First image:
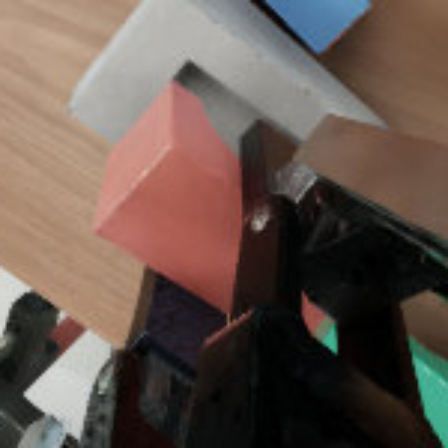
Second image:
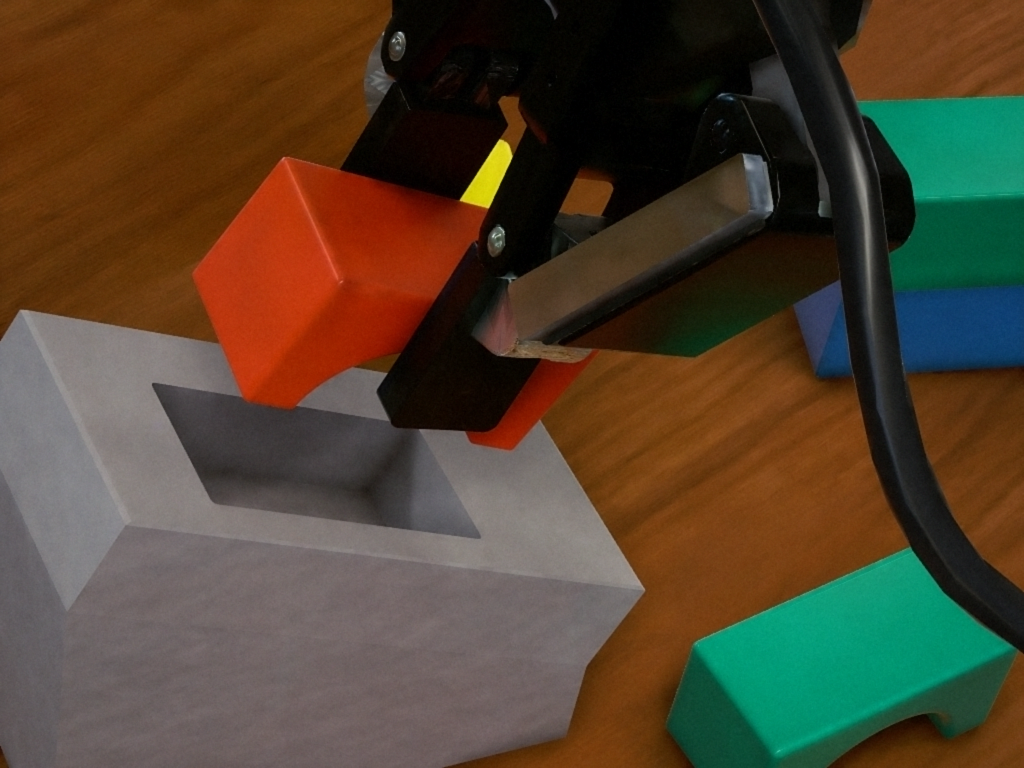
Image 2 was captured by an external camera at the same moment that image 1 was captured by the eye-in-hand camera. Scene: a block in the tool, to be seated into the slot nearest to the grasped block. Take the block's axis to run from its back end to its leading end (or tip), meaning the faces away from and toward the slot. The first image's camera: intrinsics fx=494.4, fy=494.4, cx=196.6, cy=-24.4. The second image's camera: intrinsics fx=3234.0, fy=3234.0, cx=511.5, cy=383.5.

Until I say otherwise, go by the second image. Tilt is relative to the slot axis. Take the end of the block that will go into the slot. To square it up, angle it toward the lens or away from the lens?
Toward the lens
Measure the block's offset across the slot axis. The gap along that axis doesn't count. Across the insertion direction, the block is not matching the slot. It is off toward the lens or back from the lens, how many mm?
Toward the lens, 5.5 mm.
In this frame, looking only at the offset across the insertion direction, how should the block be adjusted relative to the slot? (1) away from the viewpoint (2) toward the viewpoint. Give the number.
1
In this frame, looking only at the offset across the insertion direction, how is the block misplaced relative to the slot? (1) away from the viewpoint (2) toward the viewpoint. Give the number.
2
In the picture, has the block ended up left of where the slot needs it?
Yes
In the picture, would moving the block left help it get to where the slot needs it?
No
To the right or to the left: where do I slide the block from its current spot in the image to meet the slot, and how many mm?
To the right, 4.7 mm
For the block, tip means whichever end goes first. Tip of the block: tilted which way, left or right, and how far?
5° to the left
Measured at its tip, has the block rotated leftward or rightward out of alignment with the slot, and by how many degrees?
Leftward, 5°
